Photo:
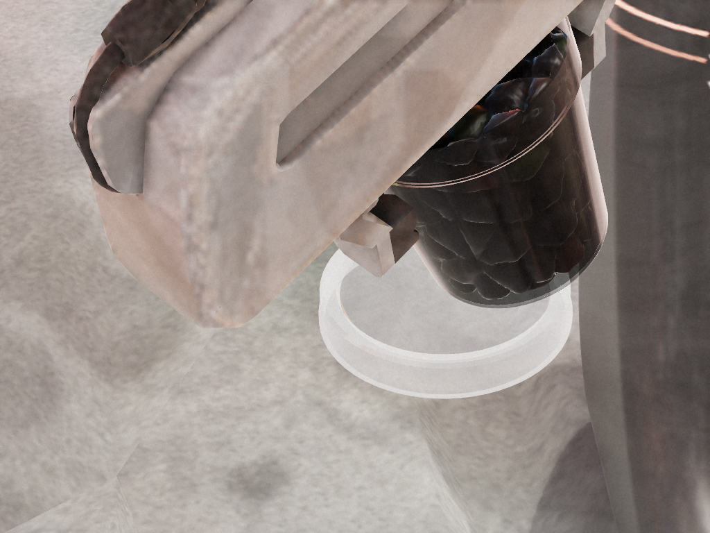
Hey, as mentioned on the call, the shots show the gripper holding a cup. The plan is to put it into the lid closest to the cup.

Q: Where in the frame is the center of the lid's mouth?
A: (444, 282)

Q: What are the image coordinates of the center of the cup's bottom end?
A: (519, 240)

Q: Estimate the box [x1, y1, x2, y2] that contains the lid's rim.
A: [336, 217, 553, 353]

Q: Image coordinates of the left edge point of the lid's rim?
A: (335, 283)

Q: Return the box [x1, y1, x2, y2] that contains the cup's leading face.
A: [431, 174, 609, 310]

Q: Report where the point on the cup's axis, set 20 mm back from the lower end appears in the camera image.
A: (497, 190)

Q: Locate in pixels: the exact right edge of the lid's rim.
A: (554, 282)

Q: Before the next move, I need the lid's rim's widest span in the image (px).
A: 217

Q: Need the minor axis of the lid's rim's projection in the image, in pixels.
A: 135

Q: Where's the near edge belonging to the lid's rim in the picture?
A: (443, 354)

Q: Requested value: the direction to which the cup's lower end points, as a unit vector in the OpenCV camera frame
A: [0.34, 0.67, 0.66]

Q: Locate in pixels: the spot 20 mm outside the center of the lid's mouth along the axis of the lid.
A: (443, 224)

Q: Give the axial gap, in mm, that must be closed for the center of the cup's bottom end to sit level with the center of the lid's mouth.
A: 8.8 mm

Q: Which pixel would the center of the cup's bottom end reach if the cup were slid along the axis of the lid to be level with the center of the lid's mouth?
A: (518, 266)

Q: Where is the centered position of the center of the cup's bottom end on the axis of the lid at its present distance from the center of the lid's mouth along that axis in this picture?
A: (444, 257)

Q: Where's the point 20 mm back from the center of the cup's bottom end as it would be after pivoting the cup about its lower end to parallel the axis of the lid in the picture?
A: (519, 181)

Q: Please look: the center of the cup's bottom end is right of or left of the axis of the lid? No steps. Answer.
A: Right

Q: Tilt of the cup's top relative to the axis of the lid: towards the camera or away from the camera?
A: Towards

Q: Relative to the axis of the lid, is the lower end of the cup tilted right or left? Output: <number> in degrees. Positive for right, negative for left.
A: 16.9

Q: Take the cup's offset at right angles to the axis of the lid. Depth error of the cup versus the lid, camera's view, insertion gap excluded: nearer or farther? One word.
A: farther

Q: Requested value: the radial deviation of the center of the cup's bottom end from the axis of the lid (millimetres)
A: 21.7
